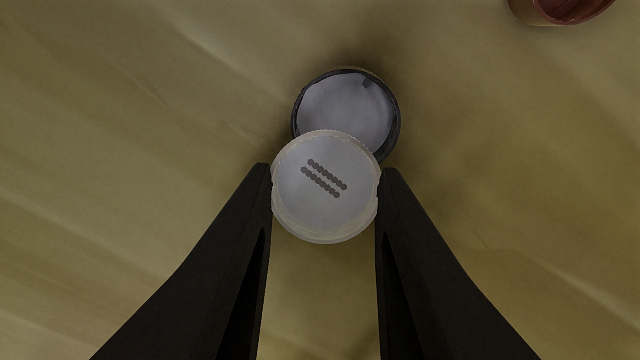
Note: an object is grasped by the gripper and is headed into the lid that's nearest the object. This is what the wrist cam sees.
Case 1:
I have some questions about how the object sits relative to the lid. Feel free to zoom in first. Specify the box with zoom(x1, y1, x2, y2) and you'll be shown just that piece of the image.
zoom(220, 20, 460, 260)
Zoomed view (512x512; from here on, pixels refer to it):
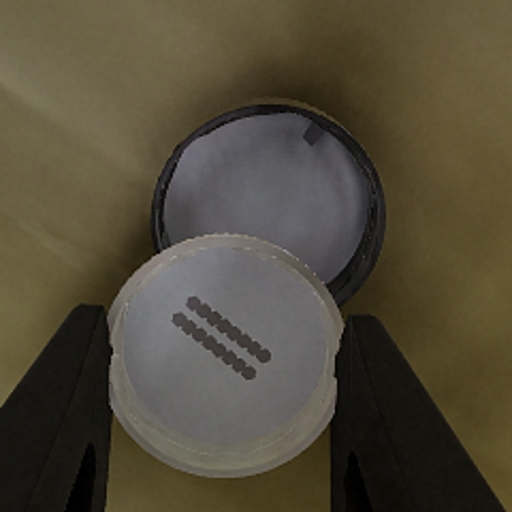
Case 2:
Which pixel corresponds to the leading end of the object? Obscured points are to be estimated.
(224, 343)
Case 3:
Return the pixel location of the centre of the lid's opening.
(266, 228)
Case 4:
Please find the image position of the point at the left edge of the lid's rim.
(155, 230)
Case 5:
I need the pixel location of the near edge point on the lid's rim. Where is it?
(267, 110)
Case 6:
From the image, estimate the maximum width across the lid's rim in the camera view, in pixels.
225
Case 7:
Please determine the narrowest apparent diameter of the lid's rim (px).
216
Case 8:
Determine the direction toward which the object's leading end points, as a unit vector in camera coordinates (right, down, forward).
[0.02, -0.20, 0.98]
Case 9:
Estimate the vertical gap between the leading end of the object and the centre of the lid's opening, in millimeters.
37
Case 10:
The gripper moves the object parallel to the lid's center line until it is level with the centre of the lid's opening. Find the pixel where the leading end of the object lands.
(230, 256)
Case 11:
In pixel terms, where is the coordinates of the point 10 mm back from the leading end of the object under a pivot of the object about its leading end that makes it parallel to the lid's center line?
(221, 379)
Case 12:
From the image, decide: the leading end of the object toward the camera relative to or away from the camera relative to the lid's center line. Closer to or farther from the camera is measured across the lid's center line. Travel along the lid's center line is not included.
away
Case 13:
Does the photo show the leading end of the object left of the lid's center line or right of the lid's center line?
left
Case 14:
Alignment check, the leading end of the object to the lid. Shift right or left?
right
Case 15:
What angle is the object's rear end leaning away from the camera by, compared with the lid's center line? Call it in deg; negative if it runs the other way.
-14
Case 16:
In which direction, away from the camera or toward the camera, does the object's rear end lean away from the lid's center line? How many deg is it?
14° toward
